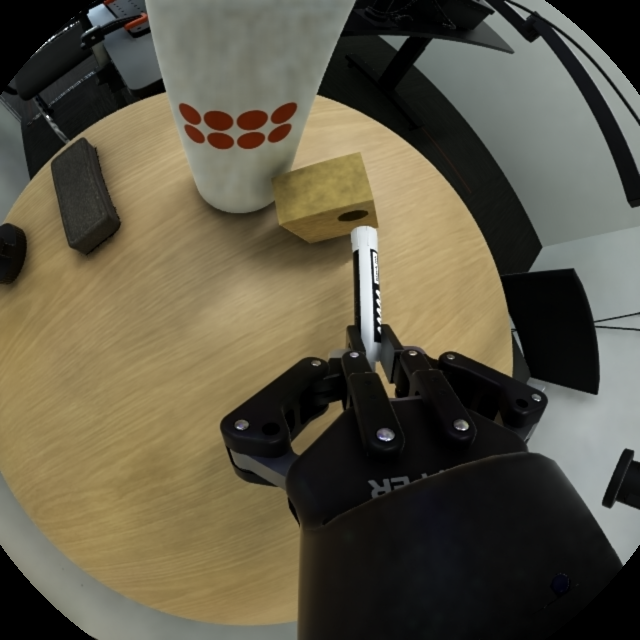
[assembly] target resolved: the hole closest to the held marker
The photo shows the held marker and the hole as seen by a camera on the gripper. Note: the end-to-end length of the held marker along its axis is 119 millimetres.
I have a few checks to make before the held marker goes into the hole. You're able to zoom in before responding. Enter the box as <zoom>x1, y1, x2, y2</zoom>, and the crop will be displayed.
<zoom>270, 160, 420, 310</zoom>
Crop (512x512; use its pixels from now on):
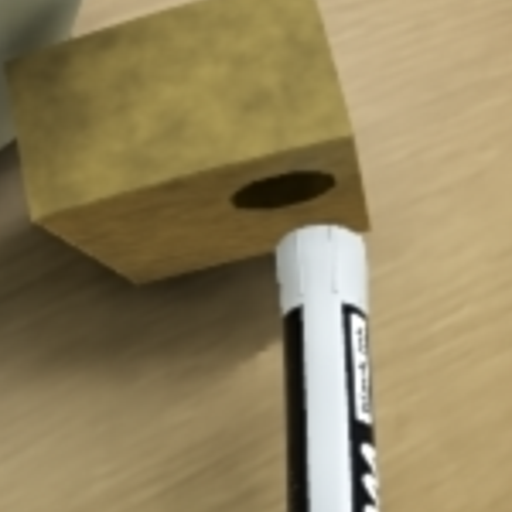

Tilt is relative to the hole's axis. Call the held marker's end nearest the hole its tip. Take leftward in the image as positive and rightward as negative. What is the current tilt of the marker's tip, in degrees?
-8°

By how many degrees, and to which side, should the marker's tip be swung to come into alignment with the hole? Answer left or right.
8 degrees, left

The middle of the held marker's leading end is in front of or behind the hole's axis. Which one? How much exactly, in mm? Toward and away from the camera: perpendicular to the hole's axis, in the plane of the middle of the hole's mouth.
Hard to tell from this view: probably between 1.0 mm in front and 10.0 mm behind. A closer look or another angle would help.
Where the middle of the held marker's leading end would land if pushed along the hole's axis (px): [307, 192]
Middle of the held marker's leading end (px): [320, 249]
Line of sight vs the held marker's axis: 57°

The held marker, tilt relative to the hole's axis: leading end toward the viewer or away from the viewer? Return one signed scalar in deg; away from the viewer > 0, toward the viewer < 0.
+19
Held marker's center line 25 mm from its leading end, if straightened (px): [345, 361]
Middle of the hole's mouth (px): [283, 191]
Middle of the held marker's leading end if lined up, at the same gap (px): [296, 248]

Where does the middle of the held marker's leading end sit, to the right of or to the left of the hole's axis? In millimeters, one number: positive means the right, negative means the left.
+5.1

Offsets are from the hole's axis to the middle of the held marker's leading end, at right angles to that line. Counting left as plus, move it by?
5.1 mm
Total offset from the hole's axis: 6.9 mm
